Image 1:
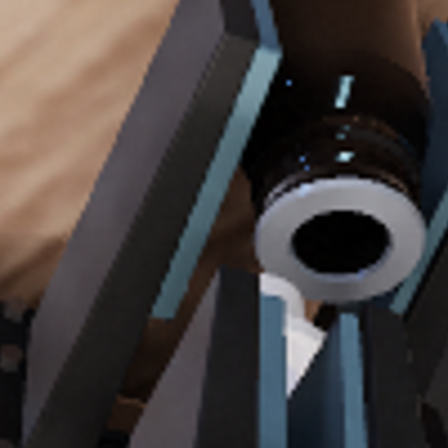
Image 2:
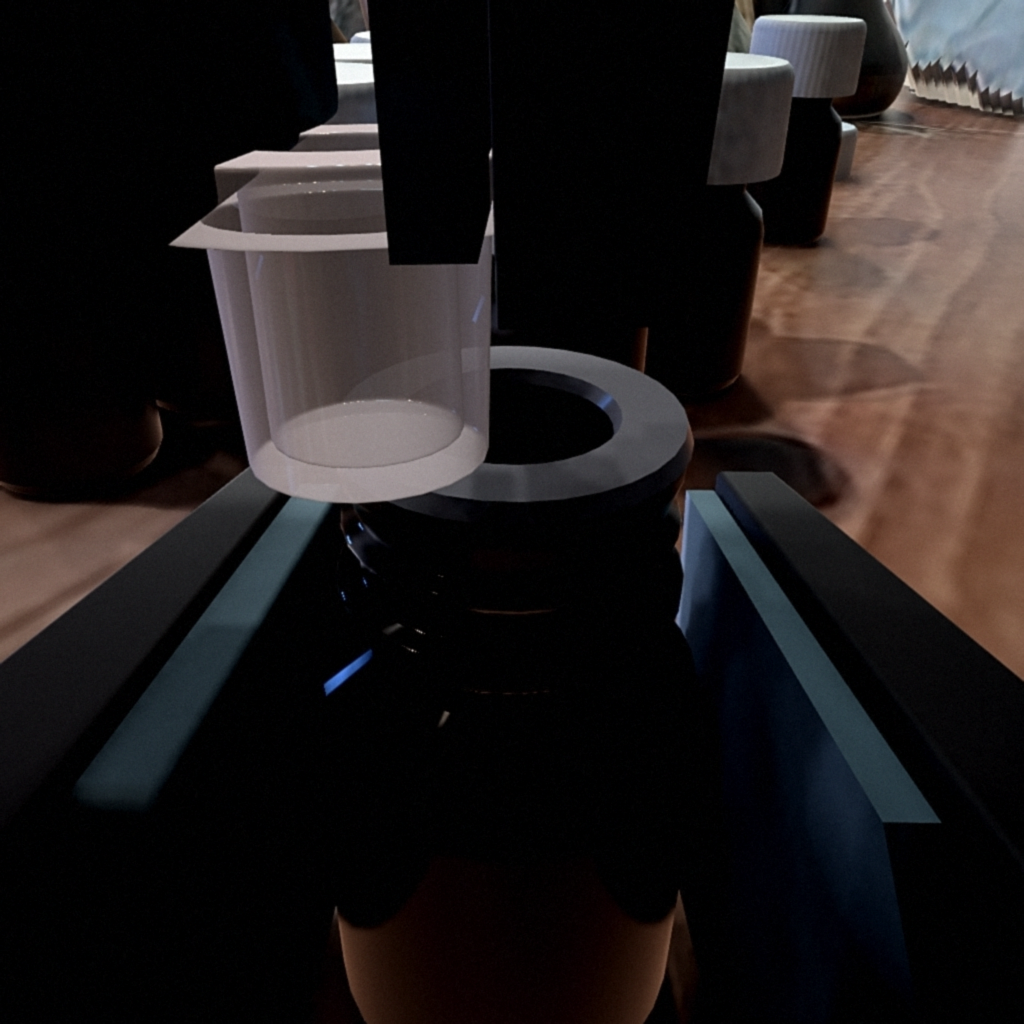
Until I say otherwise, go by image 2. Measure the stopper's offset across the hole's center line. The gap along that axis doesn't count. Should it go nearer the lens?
No
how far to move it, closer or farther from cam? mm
farther, 9.2 mm
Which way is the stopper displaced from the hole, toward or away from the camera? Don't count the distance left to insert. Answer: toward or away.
toward
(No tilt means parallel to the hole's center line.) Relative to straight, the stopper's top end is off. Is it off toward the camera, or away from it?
away
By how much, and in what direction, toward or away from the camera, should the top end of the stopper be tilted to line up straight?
5° toward the camera
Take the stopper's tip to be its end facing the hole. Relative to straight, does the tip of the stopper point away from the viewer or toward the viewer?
toward
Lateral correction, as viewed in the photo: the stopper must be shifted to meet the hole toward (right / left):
Right
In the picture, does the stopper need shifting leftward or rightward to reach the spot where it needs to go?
It needs shifting rightward.
